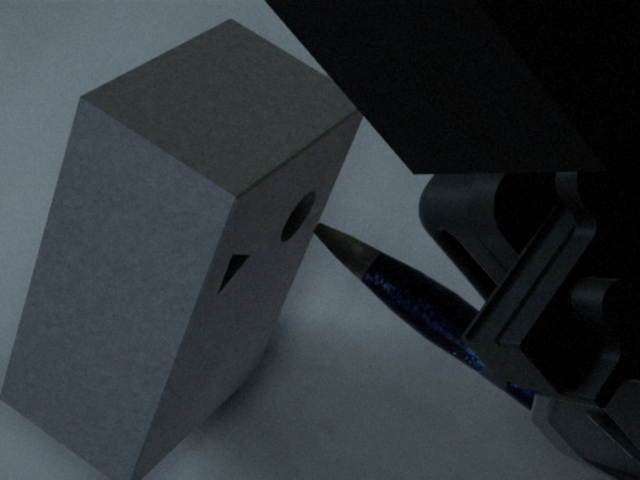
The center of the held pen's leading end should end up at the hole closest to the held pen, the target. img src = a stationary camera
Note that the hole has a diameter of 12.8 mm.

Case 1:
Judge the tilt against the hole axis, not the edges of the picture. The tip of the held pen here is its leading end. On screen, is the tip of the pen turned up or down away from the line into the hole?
up

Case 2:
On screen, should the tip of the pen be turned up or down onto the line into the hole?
down

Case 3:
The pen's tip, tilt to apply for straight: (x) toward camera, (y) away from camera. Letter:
y

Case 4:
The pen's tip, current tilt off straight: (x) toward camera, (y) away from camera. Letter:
x
